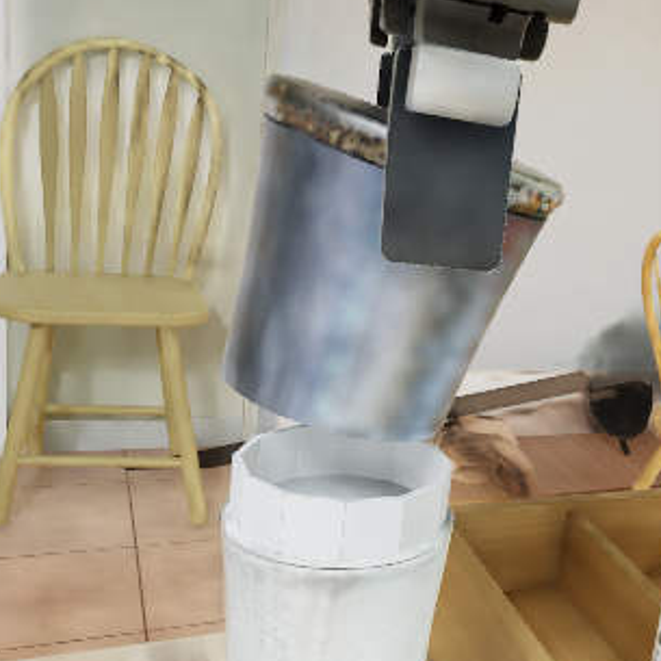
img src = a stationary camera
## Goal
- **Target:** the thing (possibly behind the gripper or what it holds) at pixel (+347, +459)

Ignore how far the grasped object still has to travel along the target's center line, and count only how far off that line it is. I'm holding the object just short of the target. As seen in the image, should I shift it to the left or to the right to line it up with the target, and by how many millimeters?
To the right, 3.5 mm
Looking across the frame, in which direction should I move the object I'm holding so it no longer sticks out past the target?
To the right.
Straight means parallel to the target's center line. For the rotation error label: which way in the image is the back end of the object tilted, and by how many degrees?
Right, 12°
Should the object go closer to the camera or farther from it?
Closer
